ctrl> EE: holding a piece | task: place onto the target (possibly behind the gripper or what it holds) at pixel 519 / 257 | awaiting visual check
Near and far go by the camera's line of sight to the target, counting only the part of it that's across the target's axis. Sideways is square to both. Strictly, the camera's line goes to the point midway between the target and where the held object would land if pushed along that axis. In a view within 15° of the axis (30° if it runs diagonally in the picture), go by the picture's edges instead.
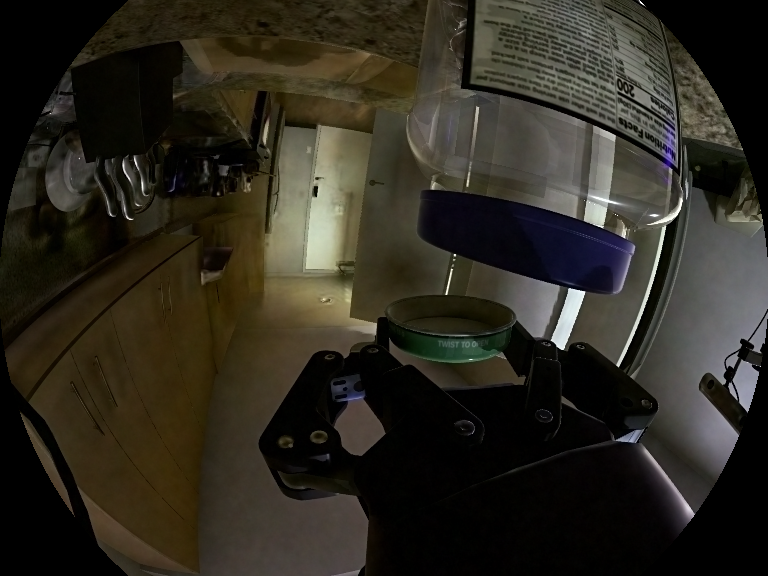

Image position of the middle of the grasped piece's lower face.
[450, 309]
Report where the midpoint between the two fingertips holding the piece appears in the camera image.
[444, 327]
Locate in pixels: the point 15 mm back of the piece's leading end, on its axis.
[449, 334]
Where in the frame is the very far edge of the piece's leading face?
[460, 295]
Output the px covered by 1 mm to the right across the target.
1.8
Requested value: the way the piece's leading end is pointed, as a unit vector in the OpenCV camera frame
[-0.01, -0.98, -0.20]
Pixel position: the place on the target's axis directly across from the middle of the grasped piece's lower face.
[501, 320]
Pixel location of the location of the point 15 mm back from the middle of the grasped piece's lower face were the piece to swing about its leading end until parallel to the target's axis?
[444, 332]
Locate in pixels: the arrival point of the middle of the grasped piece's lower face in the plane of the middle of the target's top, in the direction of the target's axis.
[465, 244]
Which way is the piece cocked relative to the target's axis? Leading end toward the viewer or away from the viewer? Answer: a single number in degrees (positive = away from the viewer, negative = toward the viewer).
3
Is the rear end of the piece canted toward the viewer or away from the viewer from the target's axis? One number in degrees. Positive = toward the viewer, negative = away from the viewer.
3
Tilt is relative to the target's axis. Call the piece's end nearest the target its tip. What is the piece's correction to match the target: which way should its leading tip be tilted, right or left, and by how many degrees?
Right, 11 degrees
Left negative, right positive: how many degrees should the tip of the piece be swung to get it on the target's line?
11°
